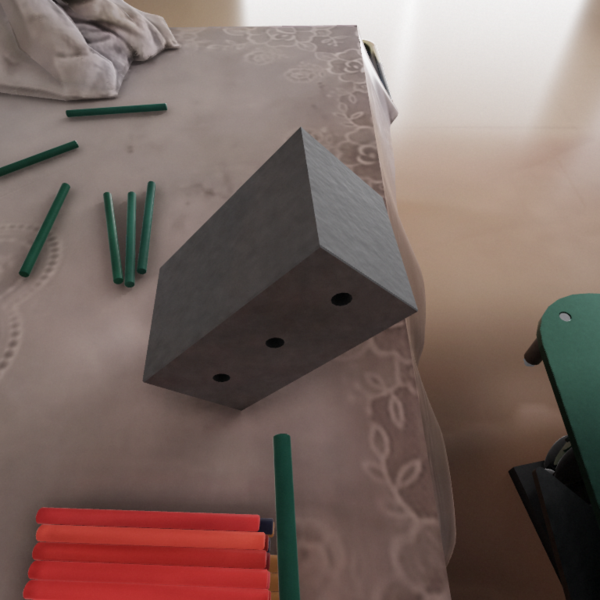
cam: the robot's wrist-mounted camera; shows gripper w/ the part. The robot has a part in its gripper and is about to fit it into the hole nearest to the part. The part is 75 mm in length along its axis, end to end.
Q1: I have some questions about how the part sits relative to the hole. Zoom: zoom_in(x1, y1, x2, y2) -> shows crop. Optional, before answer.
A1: zoom_in(140, 280, 420, 560)
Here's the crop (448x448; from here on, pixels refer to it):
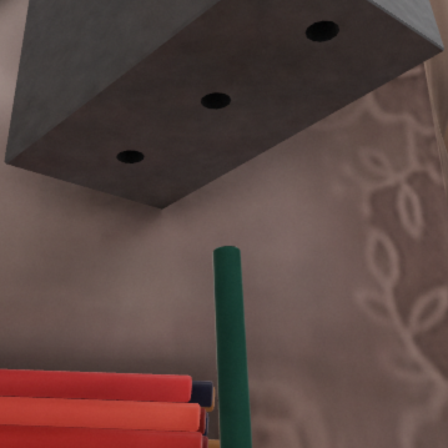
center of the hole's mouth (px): [215, 101]
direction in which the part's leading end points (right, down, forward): [-0.07, -0.84, 0.54]
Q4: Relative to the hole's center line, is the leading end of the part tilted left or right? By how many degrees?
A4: right, 1°
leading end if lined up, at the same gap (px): [224, 248]
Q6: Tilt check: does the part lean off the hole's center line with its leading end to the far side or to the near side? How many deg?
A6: near side, 5°
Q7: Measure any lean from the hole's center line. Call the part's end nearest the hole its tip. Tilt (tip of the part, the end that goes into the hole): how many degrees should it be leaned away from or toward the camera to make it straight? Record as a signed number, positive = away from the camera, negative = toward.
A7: 5°
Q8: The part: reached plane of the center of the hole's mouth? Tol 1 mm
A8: no
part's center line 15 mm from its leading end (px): [230, 339]
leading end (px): [226, 249]
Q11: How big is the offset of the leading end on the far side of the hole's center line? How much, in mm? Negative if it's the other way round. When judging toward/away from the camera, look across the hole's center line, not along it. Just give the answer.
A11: 0
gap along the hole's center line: 31 mm
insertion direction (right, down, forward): [-0.08, -0.79, 0.61]
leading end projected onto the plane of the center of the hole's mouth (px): [217, 101]
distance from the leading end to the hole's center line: 0 mm
